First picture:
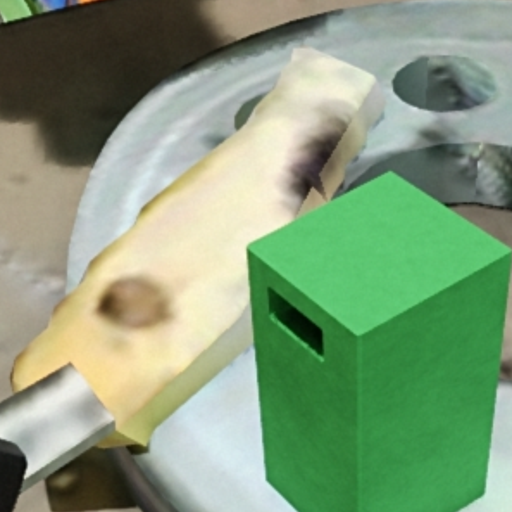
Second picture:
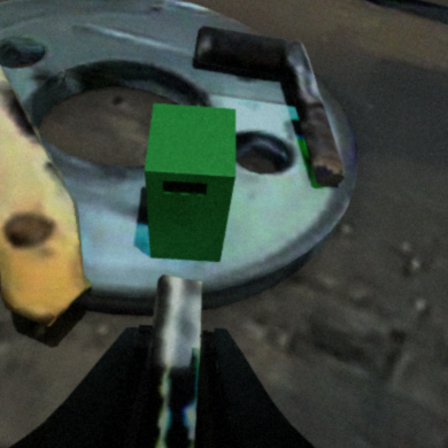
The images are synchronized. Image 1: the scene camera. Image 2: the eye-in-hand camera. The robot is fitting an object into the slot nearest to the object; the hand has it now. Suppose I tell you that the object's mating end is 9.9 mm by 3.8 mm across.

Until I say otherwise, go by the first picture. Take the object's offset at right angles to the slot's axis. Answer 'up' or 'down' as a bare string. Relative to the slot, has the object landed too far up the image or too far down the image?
up

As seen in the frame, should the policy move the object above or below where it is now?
Below

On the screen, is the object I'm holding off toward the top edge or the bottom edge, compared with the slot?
top

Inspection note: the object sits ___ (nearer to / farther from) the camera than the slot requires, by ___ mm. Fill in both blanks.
Nearer to, 5.0 mm

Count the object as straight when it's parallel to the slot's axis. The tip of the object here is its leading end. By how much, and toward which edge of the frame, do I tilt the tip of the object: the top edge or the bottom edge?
4° toward the bottom edge

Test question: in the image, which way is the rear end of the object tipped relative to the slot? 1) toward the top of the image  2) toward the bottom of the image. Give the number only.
2

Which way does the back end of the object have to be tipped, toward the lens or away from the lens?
Toward the lens
